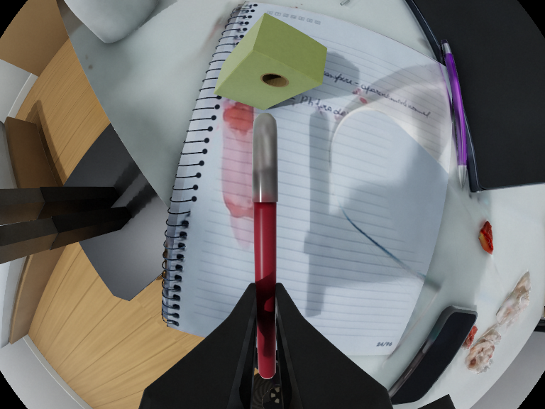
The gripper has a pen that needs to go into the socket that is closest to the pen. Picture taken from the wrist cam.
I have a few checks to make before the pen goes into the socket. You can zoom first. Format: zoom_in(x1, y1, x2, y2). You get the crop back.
zoom_in(200, 40, 350, 190)
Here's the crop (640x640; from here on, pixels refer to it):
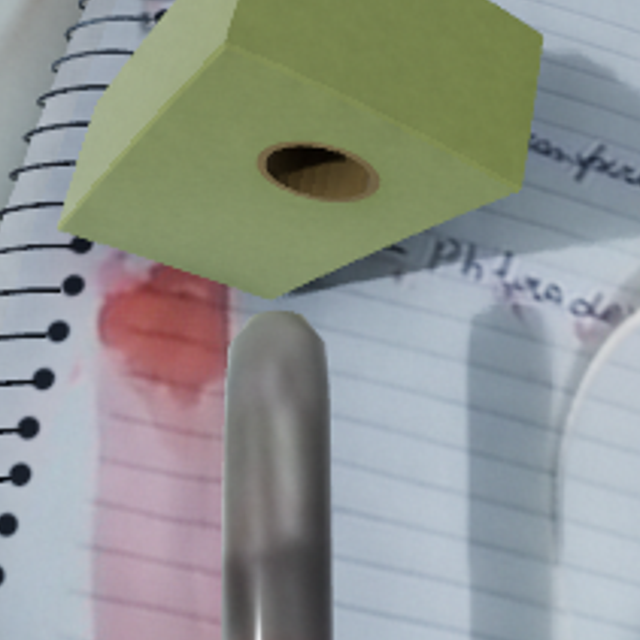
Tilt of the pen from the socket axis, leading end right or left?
left
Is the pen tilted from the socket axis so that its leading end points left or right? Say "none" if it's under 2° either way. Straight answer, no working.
left
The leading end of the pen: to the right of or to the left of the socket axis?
left
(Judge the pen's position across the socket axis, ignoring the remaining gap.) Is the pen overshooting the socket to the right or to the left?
left
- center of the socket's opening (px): (318, 173)
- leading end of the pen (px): (278, 314)
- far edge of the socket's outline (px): (312, 195)
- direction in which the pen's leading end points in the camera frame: [0.00, -1.00, -0.07]
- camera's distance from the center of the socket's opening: 11.2 cm
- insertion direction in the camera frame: [0.19, -0.98, -0.06]
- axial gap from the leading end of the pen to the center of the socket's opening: 19 mm
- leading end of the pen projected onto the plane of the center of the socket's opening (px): (311, 171)
